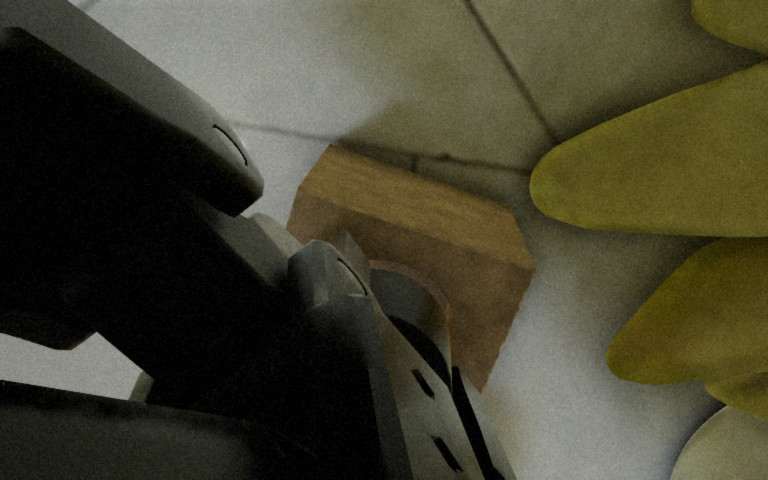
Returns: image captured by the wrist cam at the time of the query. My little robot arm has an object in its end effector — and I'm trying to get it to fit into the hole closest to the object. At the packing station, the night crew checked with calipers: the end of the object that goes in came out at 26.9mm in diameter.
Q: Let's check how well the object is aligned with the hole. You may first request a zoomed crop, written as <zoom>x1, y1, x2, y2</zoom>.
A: <zoom>200, 100, 580, 480</zoom>
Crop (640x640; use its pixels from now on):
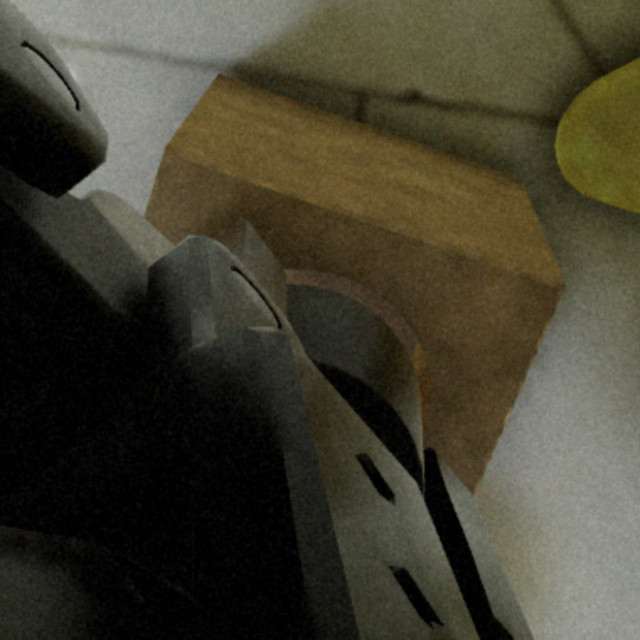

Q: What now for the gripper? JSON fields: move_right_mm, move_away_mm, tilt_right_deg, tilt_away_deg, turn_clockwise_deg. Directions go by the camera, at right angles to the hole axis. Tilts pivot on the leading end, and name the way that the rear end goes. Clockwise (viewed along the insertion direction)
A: {"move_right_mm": 0.3, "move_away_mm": 6.6, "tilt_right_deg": 0, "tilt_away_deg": 4, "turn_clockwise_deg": 0}

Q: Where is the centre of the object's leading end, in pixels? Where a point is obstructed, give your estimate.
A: (294, 402)

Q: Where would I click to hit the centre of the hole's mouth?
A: (298, 393)

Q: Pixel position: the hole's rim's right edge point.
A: (430, 414)

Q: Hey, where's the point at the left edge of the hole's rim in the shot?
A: (166, 373)

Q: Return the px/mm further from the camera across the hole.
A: 7.5

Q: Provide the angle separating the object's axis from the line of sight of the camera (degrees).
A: 21

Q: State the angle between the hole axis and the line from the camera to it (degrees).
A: 25

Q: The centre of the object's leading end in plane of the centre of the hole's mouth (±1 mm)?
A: No

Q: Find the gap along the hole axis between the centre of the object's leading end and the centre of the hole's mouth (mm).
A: 16.2

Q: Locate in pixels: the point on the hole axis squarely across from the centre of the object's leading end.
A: (289, 457)

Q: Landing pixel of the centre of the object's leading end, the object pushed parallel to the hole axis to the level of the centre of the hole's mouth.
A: (303, 343)

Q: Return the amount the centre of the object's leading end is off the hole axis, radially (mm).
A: 6.6
